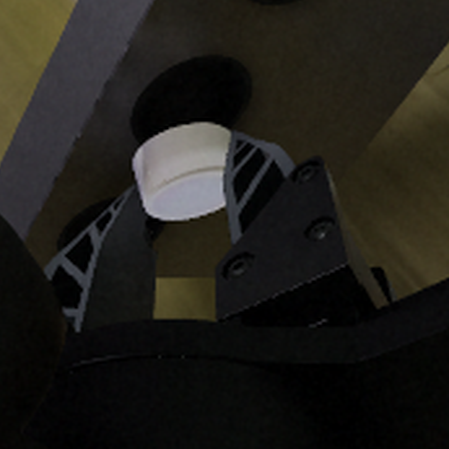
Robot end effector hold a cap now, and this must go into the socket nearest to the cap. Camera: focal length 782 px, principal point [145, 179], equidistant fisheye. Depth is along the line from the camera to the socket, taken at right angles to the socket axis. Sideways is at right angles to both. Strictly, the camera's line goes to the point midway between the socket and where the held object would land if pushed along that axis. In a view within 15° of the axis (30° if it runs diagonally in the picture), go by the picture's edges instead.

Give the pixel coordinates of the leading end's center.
[182, 150]
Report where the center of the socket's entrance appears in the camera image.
[192, 106]
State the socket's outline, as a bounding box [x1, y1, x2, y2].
[138, 61, 246, 148]
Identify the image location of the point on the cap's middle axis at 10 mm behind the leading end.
[192, 182]
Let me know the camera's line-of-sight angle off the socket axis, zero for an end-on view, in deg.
50°
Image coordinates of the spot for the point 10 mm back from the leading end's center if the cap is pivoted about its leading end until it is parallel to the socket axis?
[196, 177]
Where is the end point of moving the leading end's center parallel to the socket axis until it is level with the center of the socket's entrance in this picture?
[175, 137]
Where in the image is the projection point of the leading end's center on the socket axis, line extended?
[200, 119]
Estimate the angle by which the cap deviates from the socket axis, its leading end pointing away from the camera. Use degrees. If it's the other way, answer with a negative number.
-8
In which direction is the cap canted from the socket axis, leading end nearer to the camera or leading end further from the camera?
Nearer
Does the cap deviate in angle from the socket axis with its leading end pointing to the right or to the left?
Right
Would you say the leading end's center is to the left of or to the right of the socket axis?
Left
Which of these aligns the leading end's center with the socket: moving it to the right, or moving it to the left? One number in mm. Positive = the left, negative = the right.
-8.0
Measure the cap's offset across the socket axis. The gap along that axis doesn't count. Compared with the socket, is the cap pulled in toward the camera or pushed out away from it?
Pushed out
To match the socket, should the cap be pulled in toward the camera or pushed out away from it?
Pulled in
